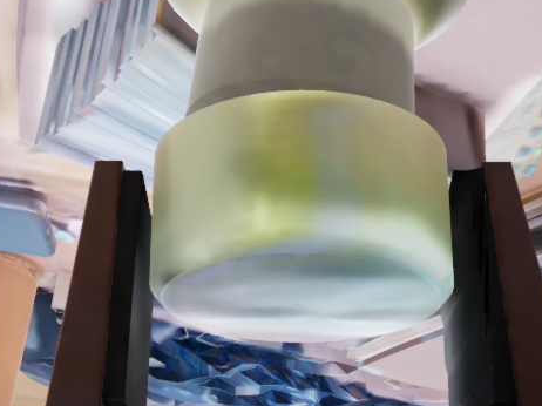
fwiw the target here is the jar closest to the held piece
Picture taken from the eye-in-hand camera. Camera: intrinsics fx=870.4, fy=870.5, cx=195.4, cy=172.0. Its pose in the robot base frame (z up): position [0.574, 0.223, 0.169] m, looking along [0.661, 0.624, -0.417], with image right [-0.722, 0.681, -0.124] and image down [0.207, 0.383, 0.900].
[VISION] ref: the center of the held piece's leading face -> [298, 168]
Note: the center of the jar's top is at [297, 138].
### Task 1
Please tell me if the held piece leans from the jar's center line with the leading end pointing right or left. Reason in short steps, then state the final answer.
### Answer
Leading end at [298, 168]
20 mm back along its center line: [300, 286]
If it were straight, that would be at [288, 285]
The difference has a component of 12.0 px right
At about 6.6 px/mm, that's 12.0 / 6.6 = 1.8 mm
Its back end leans asin(1.8 / 20) = 5° that way, so its leading end points left
So: left
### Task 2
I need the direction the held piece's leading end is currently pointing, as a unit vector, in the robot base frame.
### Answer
[0.08, -0.05, -1.00]
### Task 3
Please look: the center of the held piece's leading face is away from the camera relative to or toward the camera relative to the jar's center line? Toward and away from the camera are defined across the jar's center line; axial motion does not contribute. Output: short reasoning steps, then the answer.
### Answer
Leading end at [298, 168], jar at [297, 138]
Gap along the axis ≈ 6.9 mm
Pushed straight on, it lands at [301, 130]
Its miss has a component of 7.6 px toward the camera
Scale that way ≈ 2.8 px/mm
Offset = 7.6 / 2.8 = 2.7 mm
So: toward
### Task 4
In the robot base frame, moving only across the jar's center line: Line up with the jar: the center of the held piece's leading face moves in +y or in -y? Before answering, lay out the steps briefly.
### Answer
Move right ≈ -0.6 mm, along [-0.77, 0.64, 0.00]
Move away from the camera ≈ 2.7 mm, along [0.64, 0.77, 0.00]
y: -0.6 × 0.64 + 2.7 × 0.77 = 1.7 mm
So: +y
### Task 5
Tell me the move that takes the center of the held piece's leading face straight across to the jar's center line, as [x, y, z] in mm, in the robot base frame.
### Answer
[2.2, 1.7, 0.0]
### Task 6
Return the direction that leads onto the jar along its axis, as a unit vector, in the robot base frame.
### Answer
[0.00, 0.00, -1.00]
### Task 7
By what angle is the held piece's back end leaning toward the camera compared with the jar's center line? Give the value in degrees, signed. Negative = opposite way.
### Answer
+1
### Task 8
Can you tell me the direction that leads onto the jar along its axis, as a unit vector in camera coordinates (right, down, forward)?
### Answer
[0.12, -0.90, 0.42]
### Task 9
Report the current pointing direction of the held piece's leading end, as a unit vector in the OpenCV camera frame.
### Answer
[0.03, -0.90, 0.44]
